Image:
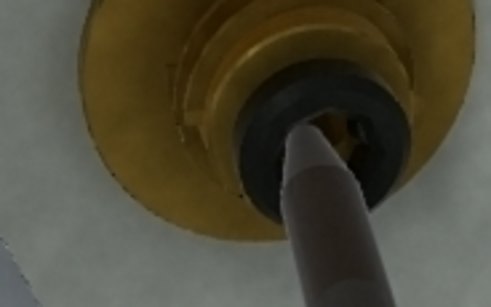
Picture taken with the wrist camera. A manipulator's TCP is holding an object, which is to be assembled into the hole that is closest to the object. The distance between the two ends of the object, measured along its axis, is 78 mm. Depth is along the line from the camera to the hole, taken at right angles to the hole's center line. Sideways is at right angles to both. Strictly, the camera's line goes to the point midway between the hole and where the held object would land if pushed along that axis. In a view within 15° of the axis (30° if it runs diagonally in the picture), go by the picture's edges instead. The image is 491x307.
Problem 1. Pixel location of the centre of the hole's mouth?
[328, 159]

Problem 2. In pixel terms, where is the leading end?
[303, 137]

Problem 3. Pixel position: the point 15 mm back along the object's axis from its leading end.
[327, 224]

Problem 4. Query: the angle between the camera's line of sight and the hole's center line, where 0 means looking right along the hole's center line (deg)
32.6

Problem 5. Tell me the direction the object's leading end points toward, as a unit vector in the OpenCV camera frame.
[-0.14, -0.42, 0.90]

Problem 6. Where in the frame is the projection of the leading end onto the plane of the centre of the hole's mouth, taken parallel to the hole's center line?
[297, 125]

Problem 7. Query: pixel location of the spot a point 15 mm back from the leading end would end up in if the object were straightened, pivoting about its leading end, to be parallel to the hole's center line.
[343, 215]

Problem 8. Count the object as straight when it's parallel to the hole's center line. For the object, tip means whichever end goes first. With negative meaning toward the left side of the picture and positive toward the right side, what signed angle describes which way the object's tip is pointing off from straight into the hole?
+6.3°

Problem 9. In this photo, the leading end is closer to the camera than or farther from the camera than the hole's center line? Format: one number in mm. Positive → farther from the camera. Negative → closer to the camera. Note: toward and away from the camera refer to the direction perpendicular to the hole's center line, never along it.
-5.2

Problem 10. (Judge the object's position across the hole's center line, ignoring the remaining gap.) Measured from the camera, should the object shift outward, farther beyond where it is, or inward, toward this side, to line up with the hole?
Outward
